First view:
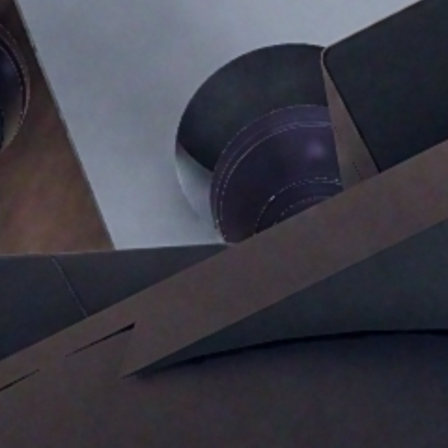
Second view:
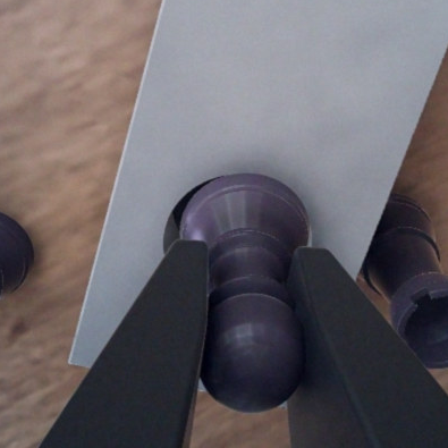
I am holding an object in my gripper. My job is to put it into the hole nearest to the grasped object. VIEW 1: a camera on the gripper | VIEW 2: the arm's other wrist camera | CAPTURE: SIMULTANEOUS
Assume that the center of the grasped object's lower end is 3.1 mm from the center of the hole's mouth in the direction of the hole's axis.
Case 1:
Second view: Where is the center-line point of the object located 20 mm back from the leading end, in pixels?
(249, 317)
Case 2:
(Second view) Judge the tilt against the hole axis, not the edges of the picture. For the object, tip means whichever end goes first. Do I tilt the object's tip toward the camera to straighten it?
No.
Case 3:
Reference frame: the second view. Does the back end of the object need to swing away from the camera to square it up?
No
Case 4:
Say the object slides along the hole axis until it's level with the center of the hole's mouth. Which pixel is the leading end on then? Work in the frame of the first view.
(300, 179)
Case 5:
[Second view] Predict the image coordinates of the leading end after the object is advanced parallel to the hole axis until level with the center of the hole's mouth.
(244, 222)
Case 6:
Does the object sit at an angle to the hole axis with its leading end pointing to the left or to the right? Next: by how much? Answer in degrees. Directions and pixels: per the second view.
1° right
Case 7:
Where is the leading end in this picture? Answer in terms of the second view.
(245, 231)
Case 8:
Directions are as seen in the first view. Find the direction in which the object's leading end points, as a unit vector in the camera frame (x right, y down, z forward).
[-0.13, -0.37, 0.92]
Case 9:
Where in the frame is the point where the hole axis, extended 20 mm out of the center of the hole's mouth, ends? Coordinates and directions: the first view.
(317, 239)
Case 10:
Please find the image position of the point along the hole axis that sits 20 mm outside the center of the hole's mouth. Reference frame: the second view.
(242, 319)
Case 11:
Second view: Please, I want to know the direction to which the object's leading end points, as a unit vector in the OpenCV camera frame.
[-0.05, -0.32, 0.94]
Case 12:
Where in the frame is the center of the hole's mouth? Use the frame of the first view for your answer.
(288, 149)
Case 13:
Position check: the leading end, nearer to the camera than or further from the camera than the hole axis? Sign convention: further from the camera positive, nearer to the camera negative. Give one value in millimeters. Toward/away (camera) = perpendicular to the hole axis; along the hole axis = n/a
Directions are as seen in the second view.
-3.8
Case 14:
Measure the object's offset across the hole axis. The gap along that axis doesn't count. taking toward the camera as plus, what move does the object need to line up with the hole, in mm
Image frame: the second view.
-3.8 mm
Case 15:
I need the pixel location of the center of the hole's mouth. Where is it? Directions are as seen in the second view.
(238, 244)
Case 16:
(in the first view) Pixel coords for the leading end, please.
(304, 193)
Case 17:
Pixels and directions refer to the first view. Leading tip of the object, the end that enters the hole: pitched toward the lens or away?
Away
